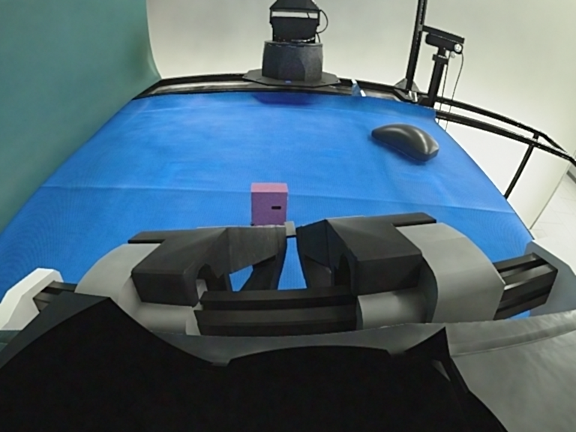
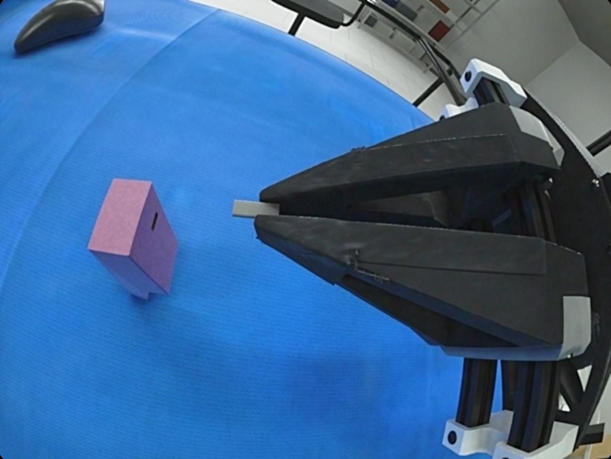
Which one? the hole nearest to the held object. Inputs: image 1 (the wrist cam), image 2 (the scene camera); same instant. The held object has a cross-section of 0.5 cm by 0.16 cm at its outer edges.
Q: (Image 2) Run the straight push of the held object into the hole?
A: Not yet. Twist the held object 8° clockwise, as seen from its rear end. Shift the held object 6.4 mm down in the image and 0.8 mm away from the camera. Then push it straight in.
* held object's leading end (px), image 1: (288, 222)
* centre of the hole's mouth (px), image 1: (276, 207)
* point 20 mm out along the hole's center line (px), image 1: (278, 225)
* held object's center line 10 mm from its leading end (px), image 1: (290, 233)
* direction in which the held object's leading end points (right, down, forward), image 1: [-0.09, -0.47, 0.87]
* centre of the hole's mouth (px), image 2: (154, 221)
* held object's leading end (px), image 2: (233, 208)
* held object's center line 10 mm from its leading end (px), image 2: (268, 211)
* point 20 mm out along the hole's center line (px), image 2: (218, 228)
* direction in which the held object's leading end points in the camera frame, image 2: [-0.98, -0.09, -0.18]
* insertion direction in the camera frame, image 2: [-0.97, -0.11, -0.20]
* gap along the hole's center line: 23.8 mm
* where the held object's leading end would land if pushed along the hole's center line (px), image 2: (156, 199)
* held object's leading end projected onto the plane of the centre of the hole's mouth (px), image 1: (285, 202)
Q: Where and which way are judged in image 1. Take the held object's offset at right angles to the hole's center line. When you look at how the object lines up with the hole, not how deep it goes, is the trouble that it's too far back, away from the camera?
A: No
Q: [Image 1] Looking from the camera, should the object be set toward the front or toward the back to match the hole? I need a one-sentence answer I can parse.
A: It should be set toward the back.
